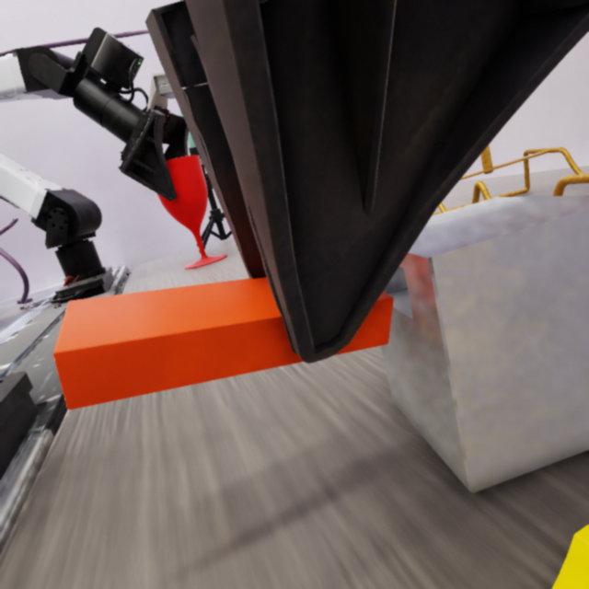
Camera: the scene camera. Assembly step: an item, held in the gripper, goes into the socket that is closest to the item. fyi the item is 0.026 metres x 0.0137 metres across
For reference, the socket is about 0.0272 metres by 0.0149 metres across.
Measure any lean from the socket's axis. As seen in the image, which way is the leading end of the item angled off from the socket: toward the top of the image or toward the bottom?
bottom
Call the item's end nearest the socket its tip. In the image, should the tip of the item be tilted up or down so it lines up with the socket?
up
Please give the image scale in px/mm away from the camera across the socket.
1.1
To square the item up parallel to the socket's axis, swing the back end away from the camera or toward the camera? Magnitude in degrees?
15° away
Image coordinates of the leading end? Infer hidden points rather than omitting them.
(366, 302)
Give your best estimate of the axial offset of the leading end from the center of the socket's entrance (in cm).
0.96
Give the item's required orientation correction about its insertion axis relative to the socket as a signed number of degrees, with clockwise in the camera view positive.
-12°
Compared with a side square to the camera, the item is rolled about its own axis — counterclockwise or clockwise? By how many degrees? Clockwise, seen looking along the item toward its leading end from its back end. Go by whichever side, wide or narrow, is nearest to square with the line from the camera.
28° clockwise
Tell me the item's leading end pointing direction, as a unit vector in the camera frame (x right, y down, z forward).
[0.93, -0.13, 0.34]
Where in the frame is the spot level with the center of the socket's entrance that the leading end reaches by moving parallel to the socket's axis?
(396, 292)
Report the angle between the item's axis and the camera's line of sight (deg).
60
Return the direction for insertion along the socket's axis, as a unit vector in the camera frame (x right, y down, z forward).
[0.95, -0.29, 0.10]
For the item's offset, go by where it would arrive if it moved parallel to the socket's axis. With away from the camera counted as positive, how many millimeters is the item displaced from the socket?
-4.5 mm
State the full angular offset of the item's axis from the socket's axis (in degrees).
16
